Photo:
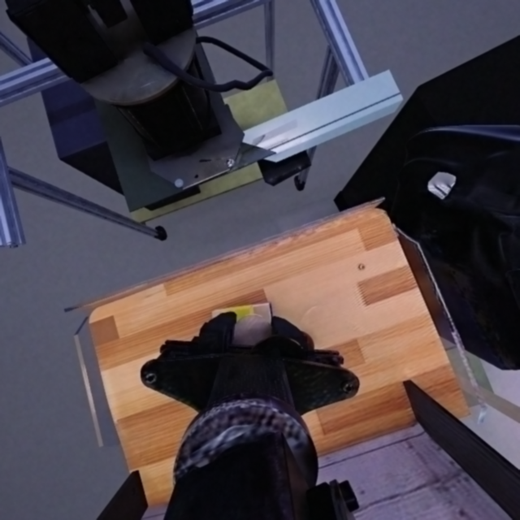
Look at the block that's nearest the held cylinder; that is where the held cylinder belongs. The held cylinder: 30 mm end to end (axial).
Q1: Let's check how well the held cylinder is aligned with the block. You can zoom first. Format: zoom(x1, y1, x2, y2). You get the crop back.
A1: zoom(200, 270, 310, 380)
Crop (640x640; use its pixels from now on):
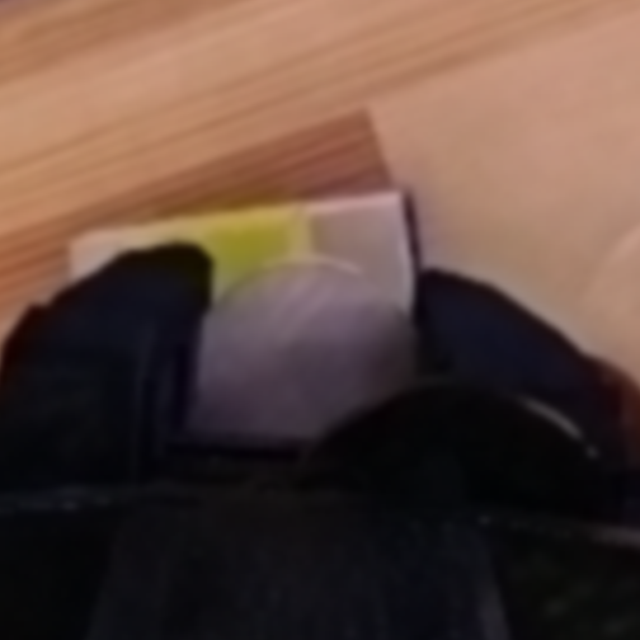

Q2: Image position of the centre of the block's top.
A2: x=215, y=325

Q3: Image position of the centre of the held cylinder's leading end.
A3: x=303, y=363

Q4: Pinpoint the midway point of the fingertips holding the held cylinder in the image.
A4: x=305, y=349

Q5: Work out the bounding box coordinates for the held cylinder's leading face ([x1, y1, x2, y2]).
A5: [197, 254, 409, 474]

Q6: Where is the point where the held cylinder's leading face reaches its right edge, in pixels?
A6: x=409, y=363

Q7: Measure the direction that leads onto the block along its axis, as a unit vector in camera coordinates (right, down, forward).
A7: [0.07, 0.09, 0.99]

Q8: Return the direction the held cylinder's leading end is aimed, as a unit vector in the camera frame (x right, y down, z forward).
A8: [-0.04, 0.20, 0.98]

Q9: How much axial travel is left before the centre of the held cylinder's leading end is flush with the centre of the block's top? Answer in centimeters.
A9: Unclear from nearly end-on: roughly 0.40 to 2.70 cm. A side view would settle it.

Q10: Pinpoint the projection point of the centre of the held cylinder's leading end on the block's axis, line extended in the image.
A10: x=188, y=357

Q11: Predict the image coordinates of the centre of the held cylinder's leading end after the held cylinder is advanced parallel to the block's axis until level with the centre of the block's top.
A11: x=318, y=330

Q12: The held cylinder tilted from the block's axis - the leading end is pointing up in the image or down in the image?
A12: down

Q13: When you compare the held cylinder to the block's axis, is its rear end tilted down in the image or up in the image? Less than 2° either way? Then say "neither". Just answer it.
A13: up

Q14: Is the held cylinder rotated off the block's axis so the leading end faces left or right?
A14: left

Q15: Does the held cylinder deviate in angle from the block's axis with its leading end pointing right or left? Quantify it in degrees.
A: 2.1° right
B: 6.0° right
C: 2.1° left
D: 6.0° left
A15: D
